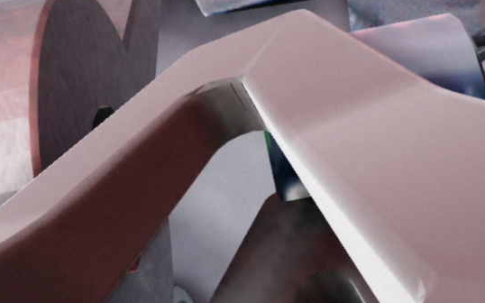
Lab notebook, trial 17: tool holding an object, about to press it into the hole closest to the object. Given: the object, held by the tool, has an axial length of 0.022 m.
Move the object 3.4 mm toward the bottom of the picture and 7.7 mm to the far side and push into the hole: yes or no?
No. Swing the object's rear end 5° to the near side, pivoting on its leading end. Then make that move, and guide it straight in.
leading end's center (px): [263, 127]
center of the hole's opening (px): [119, 187]
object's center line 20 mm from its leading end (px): [448, 89]
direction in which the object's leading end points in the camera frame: [-0.98, 0.20, -0.03]
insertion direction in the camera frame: [-0.98, 0.20, 0.05]
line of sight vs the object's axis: 90°
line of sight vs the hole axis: 75°
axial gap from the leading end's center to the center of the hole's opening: 18.3 mm
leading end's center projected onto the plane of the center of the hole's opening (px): [94, 161]
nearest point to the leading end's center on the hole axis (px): [274, 156]
